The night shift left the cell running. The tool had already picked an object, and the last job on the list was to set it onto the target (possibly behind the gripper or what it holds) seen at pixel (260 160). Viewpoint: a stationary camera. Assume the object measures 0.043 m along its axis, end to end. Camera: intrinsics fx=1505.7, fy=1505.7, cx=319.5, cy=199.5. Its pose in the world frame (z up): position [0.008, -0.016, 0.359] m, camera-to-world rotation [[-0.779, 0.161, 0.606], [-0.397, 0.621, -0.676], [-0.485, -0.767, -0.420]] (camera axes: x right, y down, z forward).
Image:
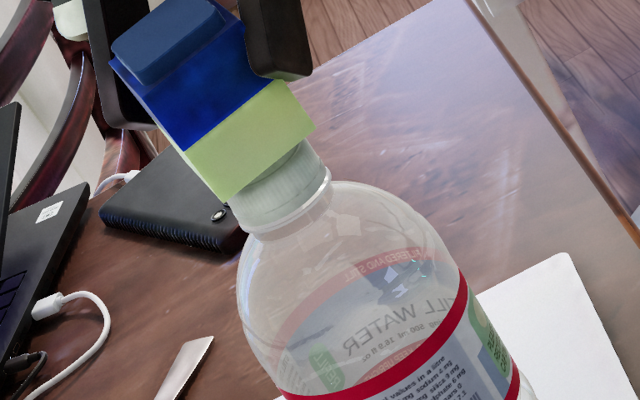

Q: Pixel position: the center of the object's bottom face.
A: (249, 145)
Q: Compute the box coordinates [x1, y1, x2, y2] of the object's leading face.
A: [185, 91, 317, 204]
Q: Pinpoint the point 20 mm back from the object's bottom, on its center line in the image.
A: (210, 92)
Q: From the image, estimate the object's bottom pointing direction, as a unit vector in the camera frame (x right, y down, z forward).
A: [0.50, 0.68, 0.53]
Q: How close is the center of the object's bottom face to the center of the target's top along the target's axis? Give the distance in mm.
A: 6 mm
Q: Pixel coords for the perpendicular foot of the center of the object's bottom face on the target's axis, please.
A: (250, 144)
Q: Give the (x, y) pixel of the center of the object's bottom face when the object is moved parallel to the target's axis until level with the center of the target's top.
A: (259, 161)
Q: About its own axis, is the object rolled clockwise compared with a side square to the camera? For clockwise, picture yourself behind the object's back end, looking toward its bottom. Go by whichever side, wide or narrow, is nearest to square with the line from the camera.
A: No
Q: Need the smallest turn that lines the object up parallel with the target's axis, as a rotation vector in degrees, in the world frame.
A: [8, 3, 0]
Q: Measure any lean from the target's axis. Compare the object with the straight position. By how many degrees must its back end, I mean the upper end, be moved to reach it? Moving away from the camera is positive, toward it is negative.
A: +7°
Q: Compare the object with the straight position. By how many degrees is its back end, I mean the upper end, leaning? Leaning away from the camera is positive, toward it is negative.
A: -7°
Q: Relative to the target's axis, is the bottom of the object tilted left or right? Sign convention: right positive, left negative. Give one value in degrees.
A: +3
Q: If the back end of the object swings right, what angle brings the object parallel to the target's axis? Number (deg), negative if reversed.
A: +3
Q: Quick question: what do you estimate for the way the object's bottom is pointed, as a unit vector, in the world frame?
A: [0.04, -0.13, -0.99]
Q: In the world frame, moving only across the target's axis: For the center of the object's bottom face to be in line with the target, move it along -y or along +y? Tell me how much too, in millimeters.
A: 0 mm
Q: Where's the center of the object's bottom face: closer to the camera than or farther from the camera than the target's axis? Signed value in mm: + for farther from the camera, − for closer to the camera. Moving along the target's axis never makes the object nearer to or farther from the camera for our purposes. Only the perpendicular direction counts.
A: 0
